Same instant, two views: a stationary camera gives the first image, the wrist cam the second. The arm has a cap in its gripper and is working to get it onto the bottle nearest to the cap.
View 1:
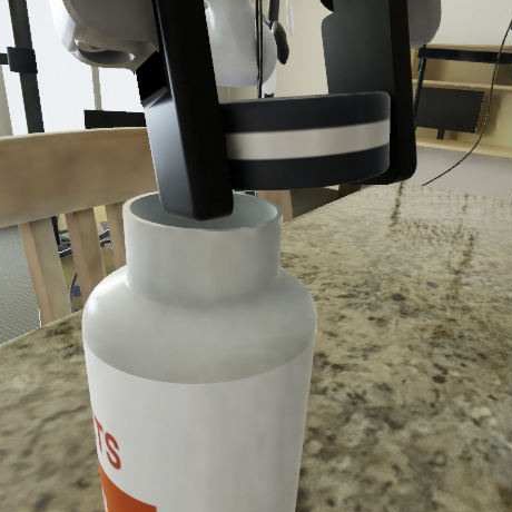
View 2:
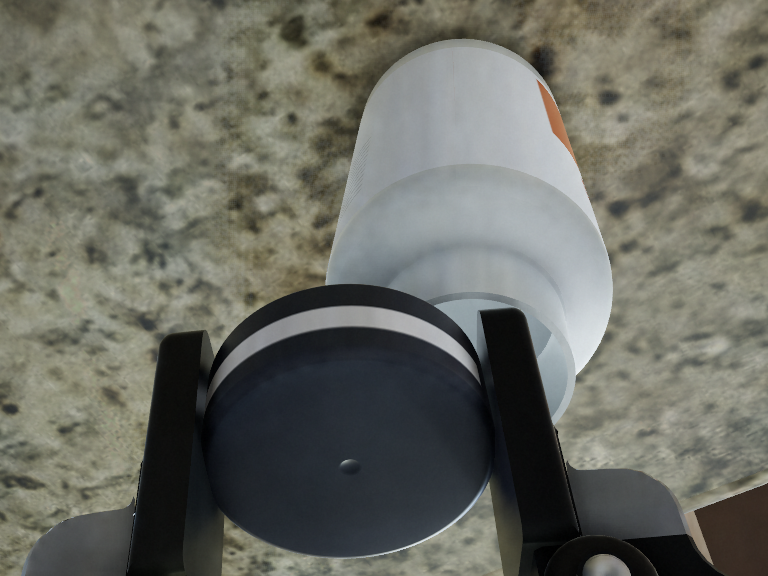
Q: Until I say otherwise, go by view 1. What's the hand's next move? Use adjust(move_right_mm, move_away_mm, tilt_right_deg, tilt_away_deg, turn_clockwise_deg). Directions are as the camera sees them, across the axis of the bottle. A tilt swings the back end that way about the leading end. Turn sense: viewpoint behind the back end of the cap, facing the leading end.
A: adjust(-17.7, -5.4, 8, -1, 0)
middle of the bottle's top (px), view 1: (205, 207)
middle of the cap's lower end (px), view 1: (293, 170)
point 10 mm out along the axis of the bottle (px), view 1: (205, 156)
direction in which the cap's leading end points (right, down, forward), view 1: [0.06, 0.92, 0.39]
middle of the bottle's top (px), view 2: (471, 380)
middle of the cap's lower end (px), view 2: (346, 393)
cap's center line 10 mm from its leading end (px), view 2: (348, 443)
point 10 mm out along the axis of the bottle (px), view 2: (473, 422)
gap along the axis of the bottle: 8 mm
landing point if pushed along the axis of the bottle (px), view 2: (351, 363)
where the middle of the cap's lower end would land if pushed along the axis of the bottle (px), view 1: (290, 205)
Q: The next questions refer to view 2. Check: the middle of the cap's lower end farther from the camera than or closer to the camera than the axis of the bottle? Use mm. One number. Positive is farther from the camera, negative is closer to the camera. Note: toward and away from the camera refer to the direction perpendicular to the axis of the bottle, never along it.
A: -2
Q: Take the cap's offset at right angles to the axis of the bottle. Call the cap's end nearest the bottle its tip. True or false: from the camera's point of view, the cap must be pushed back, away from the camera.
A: True
